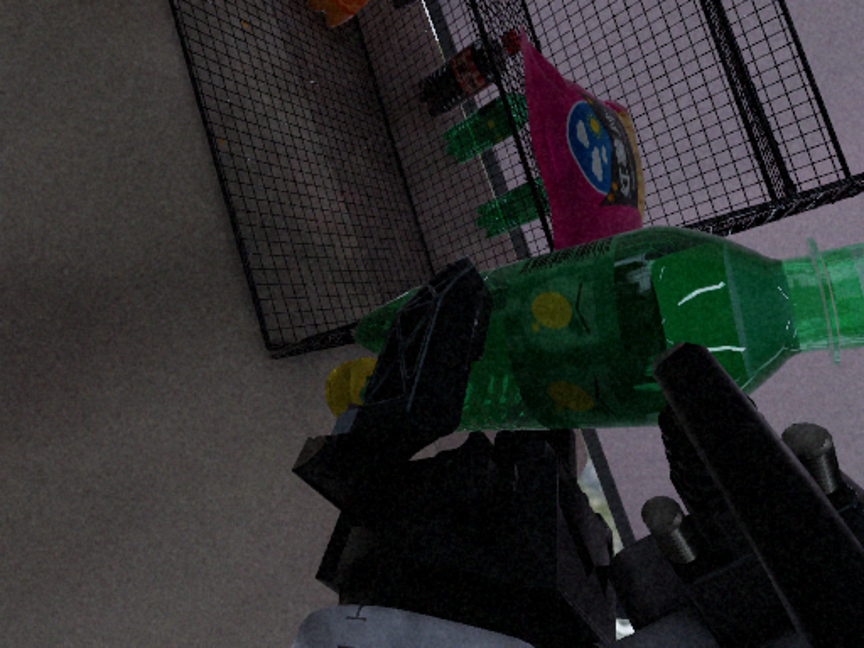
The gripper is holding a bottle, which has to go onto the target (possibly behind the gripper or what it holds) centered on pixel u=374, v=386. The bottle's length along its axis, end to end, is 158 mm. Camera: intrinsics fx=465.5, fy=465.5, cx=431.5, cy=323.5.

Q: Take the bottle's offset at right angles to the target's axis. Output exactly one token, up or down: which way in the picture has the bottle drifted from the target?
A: up
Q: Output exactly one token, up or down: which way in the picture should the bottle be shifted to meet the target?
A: down
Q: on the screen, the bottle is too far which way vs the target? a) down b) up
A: b
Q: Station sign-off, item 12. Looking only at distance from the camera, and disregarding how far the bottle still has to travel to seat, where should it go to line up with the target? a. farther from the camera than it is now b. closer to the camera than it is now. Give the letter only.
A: a
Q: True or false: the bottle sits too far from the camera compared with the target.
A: False
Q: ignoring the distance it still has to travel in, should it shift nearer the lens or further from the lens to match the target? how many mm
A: further from the lens, 7.2 mm
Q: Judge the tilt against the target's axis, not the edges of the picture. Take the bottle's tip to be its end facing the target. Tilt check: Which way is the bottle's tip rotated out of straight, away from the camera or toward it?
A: The tip is rotated 1.7° away from the camera.
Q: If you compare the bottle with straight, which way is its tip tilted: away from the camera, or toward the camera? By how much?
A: Away from the camera, 1.7 degrees
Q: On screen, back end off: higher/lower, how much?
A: Lower, 6.8°
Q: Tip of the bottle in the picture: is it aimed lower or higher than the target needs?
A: higher
